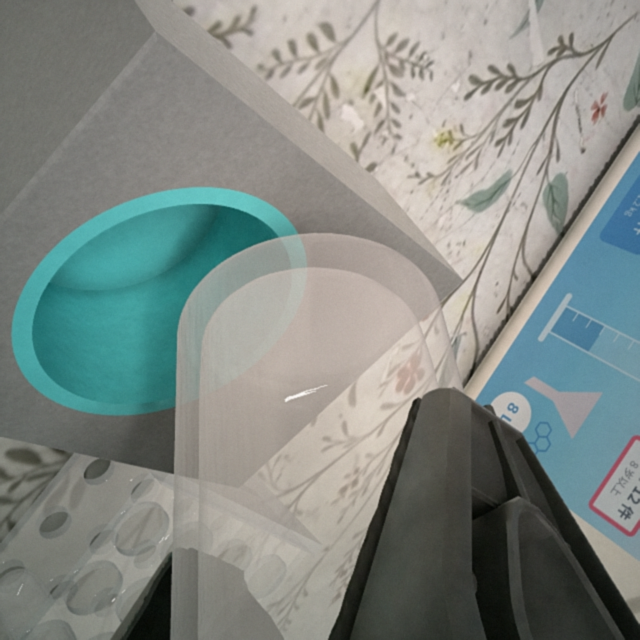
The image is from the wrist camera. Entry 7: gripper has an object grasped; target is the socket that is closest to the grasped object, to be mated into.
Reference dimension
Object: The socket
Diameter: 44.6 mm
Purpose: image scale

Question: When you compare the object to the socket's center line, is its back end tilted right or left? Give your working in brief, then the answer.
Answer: Leading end at (308, 315)
30 mm back along its center line: (328, 475)
If it were straight, that would be at (398, 455)
The difference has a component of 71.4 px left
At about 7.03 px/mm, that's 71.4 / 7.03 = 10.2 mm
Its back end leans asin(10.2 / 30) = 20° that way, so its leading end points right
=> Left
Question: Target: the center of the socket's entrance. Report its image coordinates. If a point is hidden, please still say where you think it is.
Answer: (170, 313)
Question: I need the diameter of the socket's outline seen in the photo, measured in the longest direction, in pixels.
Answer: 272
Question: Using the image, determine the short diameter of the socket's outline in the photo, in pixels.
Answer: 183
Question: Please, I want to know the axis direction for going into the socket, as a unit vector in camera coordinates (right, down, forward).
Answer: [-0.44, -0.67, 0.60]
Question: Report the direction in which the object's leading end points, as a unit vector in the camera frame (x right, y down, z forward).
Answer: [-0.10, -0.76, 0.64]
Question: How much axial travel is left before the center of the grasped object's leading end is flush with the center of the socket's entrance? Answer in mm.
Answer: 11.1 mm
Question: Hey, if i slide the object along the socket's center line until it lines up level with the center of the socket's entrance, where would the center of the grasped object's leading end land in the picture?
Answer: (281, 272)
